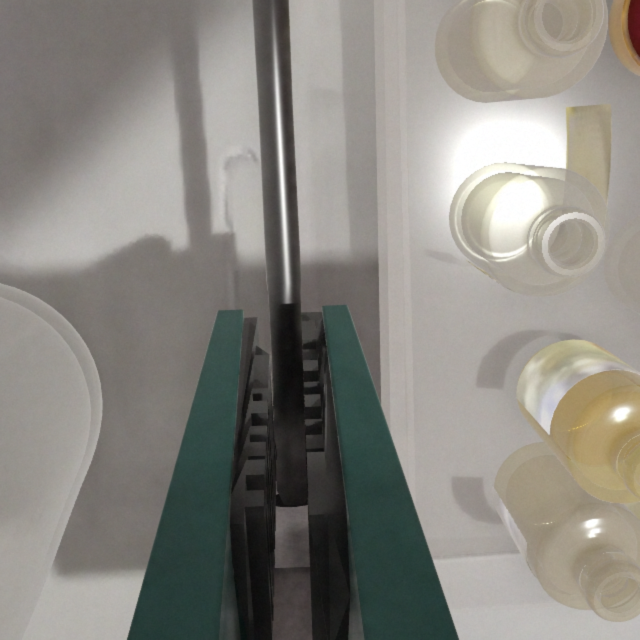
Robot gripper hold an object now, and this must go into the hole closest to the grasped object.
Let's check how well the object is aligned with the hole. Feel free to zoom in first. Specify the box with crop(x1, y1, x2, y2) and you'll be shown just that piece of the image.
crop(140, 340, 400, 600)
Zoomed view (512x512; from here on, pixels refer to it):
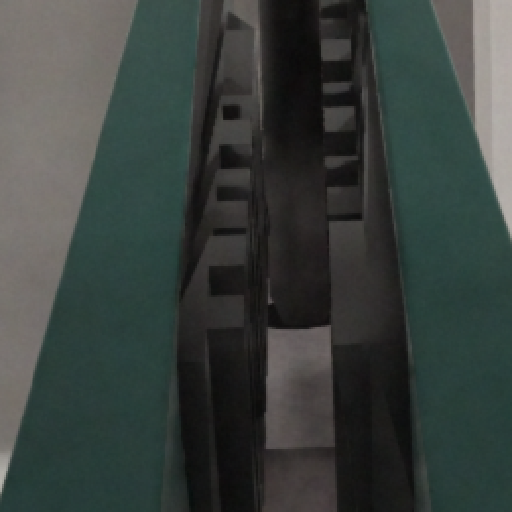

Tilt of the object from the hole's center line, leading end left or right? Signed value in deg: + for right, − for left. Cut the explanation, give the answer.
0

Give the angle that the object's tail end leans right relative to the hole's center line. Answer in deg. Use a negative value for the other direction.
0

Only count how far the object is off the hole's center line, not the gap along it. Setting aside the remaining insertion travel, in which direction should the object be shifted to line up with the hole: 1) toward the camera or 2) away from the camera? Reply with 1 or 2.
2

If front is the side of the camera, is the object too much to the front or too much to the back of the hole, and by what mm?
Too much to the front, 6.3 mm.

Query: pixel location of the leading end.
(304, 322)

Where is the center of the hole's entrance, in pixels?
(306, 312)

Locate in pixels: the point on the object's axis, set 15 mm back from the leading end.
(297, 166)

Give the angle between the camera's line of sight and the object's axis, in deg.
61

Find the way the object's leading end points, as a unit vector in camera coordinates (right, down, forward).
[0.03, 0.96, 0.27]

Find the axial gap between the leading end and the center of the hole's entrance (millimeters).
2.4

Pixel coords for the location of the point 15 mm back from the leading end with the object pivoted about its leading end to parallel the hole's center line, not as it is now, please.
(296, 165)

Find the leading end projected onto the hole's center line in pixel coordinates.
(305, 289)

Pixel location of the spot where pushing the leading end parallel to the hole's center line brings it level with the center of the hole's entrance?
(305, 346)
